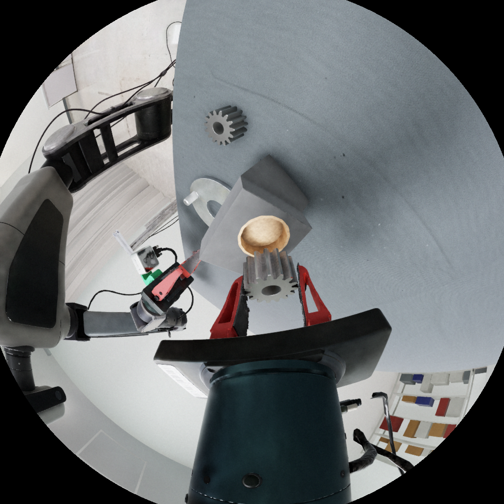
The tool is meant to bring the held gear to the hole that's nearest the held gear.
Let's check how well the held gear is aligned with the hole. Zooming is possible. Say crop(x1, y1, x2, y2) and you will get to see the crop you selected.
crop(200, 200, 320, 320)
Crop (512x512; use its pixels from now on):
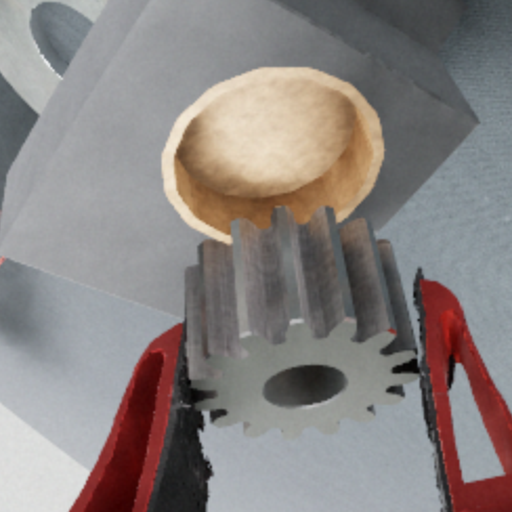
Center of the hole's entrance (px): (274, 164)
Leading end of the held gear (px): (290, 276)
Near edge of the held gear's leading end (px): (270, 206)
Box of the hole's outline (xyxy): [173, 78, 372, 239]
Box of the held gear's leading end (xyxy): [184, 203, 393, 337]
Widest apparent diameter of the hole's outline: 202 px
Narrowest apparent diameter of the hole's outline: 158 px
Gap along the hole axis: 26.6 mm
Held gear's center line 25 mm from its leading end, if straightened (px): (314, 376)
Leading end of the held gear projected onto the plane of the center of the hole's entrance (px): (269, 192)

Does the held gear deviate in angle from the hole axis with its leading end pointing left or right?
Right

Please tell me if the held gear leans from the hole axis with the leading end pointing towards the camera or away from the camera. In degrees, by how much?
Towards, 5°

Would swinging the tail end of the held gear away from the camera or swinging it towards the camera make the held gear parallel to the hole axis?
Towards

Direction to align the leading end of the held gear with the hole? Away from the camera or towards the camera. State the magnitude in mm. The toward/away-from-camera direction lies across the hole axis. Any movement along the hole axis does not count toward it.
Towards, 7.3 mm

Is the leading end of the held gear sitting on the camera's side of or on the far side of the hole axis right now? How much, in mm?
Far side, 7.3 mm
